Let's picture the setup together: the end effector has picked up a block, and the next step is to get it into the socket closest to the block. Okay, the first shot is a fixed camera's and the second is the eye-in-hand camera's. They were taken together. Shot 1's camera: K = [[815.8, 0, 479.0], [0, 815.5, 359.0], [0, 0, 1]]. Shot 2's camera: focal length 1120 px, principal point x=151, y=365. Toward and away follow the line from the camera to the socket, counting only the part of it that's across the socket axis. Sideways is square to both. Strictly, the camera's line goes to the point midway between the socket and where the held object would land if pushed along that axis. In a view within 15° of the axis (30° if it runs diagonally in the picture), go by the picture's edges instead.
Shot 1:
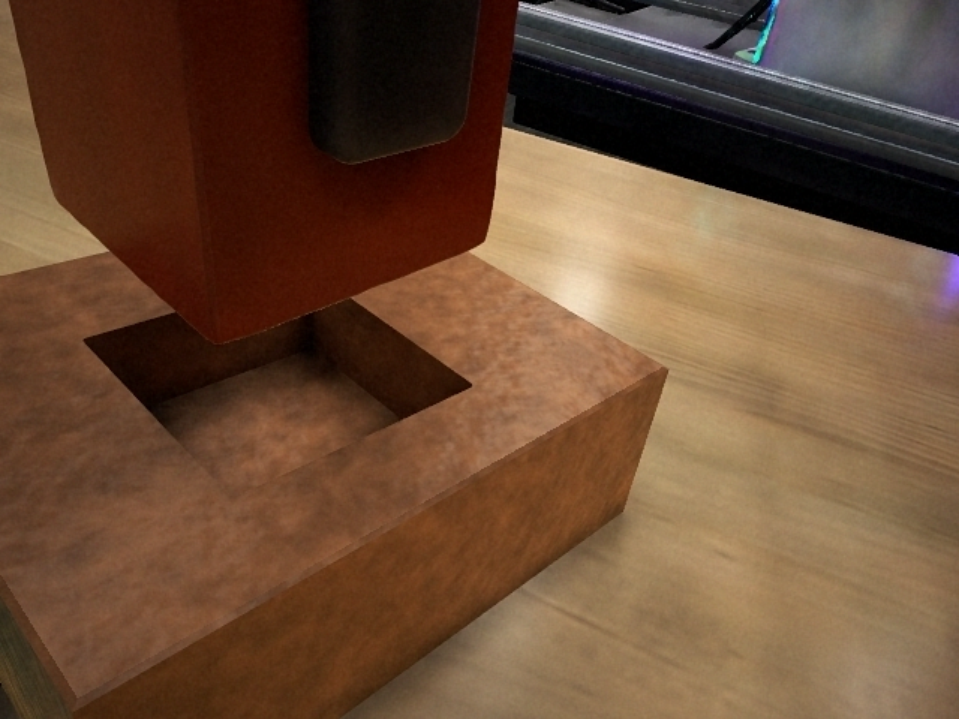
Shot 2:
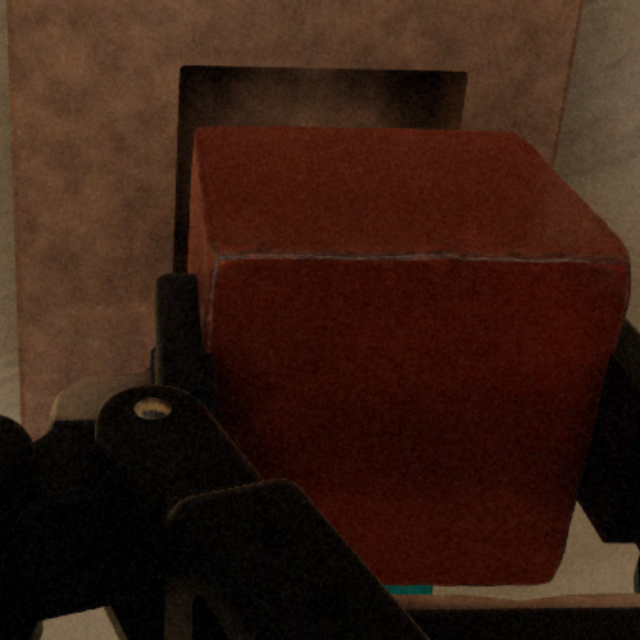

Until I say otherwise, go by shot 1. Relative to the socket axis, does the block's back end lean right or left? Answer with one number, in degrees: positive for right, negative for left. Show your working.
Leading end at x=273, y=223
30 mm back along its center line: x=263, y=34
If it were straight, that would be at x=272, y=31
The difference has a component of 8.8 px left
At about 7.31 px/mm, that's 8.8 / 7.31 = 1.2 mm
Its back end leans asin(1.2 / 30) = 2° that way, so its leading end points right
So: -2
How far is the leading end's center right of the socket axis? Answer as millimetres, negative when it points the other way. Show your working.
Leading end at x=273, y=223, socket at x=281, y=362
Gap along the axis ≈ 29.4 mm
Pushed straight in, it lands at x=273, y=370
Its miss has a component of 7.3 px left
Scale that way ≈ 5.59 px/mm
Offset = 7.3 / 5.59 = 1.3 mm
So: -1.3
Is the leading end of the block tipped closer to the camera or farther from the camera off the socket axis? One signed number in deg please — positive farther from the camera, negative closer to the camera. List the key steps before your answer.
If it were straight, the block would be seen about 65° from end-on
It's seen about 61° from end-on
Its back end leans 65 - 61 = 4° closer to the camera, so its leading end points farther from the camera
So: 4
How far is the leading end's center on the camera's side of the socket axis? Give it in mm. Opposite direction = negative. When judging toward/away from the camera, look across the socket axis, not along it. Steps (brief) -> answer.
Shot 1: leading end at x=273, y=223, socket at x=281, y=362
Shot 2: leading end at x=339, y=273, socket at x=311, y=205
Let g be the gap along the axis, d the offset away from shot 1's camera, and s the offset to the right in shot 1
s ≈ -1.3 mm
In shot 1 it looks 22.7 mm out along the axis: 0.82 g + 0.57 d = 22.7
In shot 2 it looks 12.0 mm out along the axis: 0.32 g - 0.8 d - 0.5 s = 12.0
Solving: g = 29.4 mm, d = -2.4 mm
So: 2.4
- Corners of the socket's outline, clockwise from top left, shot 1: x=81, y=339, x=313, y=271, x=474, y=385, x=232, y=499
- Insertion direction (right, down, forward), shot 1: [-0.14, 0.82, 0.55]
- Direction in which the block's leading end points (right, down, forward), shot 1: [-0.11, 0.79, 0.60]
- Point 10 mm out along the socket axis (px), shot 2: x=318, y=222
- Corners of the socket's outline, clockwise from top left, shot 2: x=178, y=64, x=468, y=71, x=432, y=332, x=171, y=326
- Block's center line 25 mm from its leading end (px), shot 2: x=366, y=344
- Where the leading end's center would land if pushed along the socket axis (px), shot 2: x=317, y=217
